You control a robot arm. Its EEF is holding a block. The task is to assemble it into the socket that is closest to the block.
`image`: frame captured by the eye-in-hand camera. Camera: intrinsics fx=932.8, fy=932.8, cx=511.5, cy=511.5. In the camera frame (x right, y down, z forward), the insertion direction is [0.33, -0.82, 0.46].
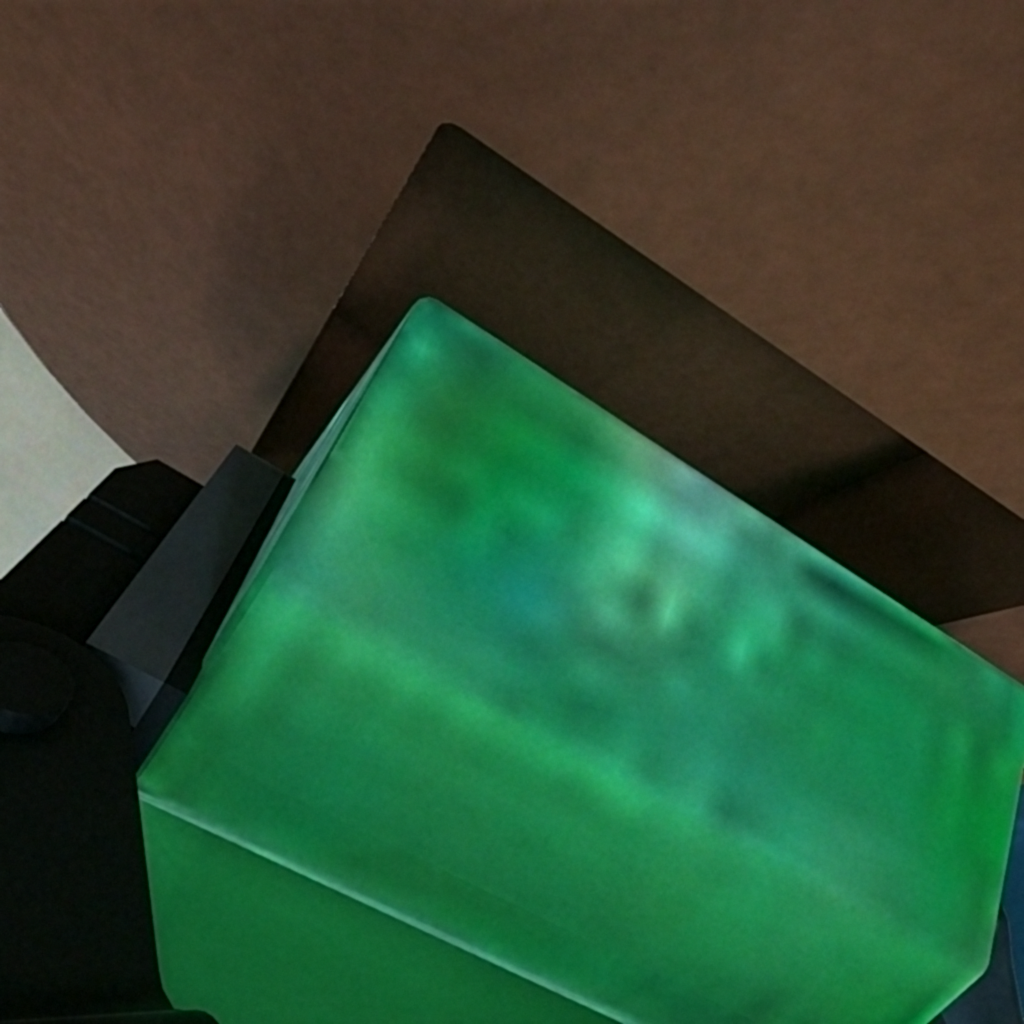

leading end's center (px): (584, 578)
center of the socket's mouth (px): (599, 507)
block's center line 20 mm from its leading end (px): (512, 753)
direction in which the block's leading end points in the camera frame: [0.39, -0.83, 0.40]
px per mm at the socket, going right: 9.9
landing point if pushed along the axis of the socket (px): (596, 545)
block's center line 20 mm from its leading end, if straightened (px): (523, 755)
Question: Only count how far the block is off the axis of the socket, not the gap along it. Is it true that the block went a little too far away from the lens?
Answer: Yes
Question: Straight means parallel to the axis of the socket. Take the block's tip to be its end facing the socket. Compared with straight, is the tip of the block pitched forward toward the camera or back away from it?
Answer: The tip is pitched forward toward the camera.
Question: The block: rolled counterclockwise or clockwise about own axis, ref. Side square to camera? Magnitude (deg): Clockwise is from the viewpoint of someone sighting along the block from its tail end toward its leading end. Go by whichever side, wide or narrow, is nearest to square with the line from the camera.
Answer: 21° clockwise
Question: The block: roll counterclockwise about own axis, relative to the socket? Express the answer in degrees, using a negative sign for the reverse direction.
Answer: 1
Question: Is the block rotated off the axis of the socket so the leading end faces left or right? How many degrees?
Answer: 3° right
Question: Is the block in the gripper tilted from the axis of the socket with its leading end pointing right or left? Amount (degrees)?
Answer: 3° right
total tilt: 4°
